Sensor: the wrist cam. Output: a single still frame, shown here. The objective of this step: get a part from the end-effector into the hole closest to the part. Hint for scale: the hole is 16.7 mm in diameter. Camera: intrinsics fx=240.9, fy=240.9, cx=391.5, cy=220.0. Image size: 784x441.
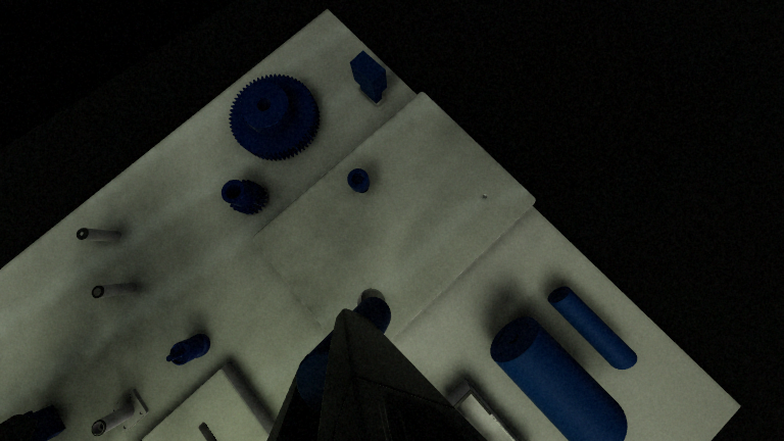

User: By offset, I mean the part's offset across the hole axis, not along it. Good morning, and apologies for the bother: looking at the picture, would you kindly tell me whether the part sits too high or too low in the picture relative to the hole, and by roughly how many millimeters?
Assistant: Too high, by 1.4 mm
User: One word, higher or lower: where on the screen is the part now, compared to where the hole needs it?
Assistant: higher
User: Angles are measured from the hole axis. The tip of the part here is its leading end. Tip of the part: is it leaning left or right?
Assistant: Right.
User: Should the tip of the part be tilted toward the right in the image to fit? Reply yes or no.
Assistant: no
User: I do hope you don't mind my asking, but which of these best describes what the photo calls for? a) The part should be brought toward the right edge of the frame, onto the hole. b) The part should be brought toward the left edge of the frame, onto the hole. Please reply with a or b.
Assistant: b
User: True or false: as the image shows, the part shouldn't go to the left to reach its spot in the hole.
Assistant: False
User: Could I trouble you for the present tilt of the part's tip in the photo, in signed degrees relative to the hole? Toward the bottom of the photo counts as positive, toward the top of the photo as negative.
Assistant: -8°
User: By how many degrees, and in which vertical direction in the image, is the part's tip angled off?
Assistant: 8° up
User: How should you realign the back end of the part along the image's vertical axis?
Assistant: Tilt it up
